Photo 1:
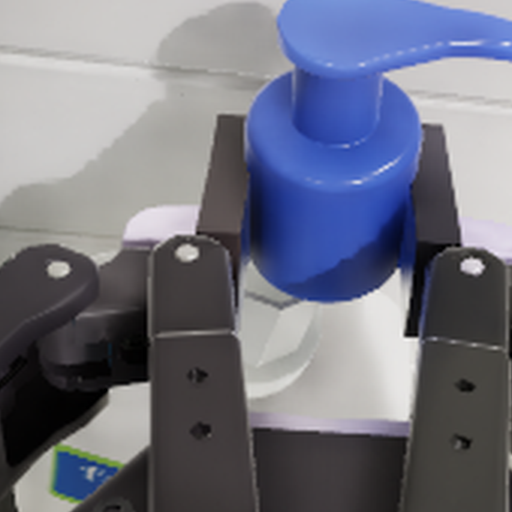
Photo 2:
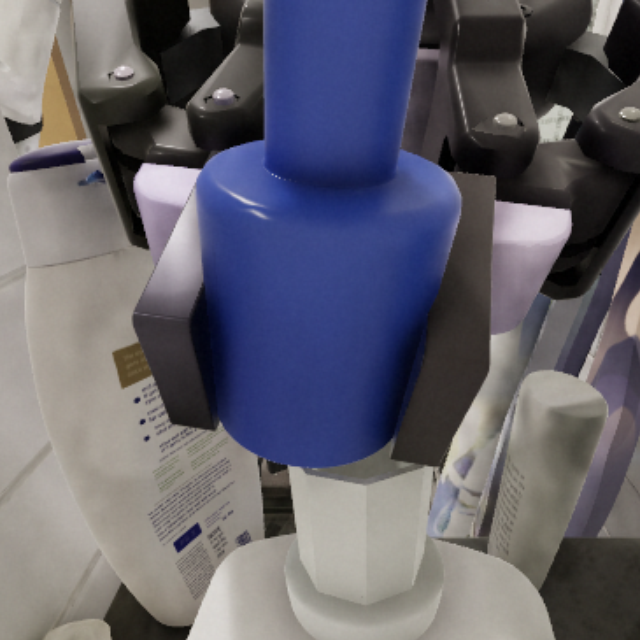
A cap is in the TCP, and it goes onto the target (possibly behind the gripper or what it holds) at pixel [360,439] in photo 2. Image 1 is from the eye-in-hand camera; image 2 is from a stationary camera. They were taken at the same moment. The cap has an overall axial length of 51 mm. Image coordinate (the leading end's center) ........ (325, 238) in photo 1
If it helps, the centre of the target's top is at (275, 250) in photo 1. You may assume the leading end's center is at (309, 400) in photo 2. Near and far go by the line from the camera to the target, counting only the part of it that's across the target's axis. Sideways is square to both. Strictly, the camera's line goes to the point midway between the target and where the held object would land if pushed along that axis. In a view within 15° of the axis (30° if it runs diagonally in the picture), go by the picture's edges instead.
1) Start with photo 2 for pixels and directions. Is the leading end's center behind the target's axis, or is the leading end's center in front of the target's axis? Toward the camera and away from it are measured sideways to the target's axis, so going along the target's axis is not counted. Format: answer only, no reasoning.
Behind
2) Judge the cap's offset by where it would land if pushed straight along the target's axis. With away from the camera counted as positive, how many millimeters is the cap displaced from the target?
1.2 mm
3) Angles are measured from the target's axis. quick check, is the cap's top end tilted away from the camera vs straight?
no
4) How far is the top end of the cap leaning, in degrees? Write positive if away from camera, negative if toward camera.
-11.4°
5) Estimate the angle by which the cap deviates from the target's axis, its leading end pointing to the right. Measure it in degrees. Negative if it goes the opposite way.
-8.7
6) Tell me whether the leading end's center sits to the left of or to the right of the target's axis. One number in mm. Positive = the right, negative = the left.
-8.0
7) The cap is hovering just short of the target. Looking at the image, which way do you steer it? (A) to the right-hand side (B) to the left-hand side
A
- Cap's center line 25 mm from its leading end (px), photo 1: (332, 144)
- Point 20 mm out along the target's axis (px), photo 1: (296, 197)
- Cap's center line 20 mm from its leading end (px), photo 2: (320, 275)
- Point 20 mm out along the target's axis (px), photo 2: (358, 317)
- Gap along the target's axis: 7.2 mm
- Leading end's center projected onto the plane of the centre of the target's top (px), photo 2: (312, 438)
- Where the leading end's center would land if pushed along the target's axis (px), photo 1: (316, 256)
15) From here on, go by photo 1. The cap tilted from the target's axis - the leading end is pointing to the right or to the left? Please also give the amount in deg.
12.8° right
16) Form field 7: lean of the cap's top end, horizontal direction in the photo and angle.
Left, 12.8°
